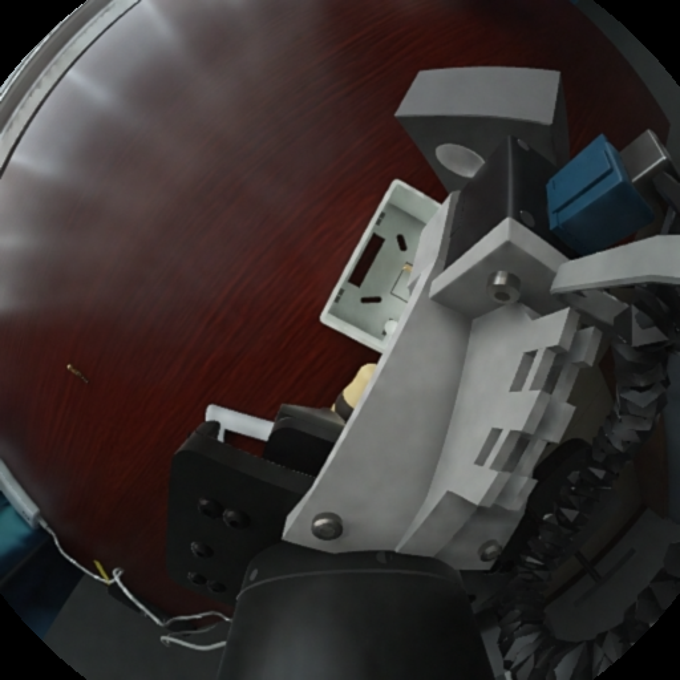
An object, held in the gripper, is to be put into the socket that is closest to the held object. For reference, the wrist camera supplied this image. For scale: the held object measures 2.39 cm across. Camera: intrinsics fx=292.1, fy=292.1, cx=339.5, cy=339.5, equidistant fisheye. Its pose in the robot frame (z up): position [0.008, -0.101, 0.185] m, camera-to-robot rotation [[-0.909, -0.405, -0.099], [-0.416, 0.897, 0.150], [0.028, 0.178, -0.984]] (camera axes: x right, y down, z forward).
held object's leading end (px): (380, 368)
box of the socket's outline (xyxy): [437, 145, 484, 176]
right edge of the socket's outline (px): (484, 172)
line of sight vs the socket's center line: 57°
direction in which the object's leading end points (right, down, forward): [0.38, -0.84, -0.39]
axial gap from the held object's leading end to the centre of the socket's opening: 111.5 mm
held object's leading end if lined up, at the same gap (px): (370, 363)
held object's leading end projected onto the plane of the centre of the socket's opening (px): (471, 165)
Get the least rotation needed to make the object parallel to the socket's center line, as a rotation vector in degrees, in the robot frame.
[14, 0, -2]
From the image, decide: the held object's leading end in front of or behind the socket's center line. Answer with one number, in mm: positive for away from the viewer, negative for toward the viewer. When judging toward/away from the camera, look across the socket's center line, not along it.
-0.1
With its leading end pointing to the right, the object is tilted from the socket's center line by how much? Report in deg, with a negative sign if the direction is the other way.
2
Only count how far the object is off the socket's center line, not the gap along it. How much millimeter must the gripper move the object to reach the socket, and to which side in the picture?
5.5 mm to the left
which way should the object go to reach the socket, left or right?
left
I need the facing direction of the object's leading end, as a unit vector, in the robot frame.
[0.04, -0.97, 0.24]
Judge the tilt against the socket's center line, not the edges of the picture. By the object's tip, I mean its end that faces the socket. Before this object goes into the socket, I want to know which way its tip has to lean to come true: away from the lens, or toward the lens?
Away from the lens
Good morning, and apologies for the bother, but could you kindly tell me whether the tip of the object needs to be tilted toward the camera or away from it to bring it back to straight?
Away
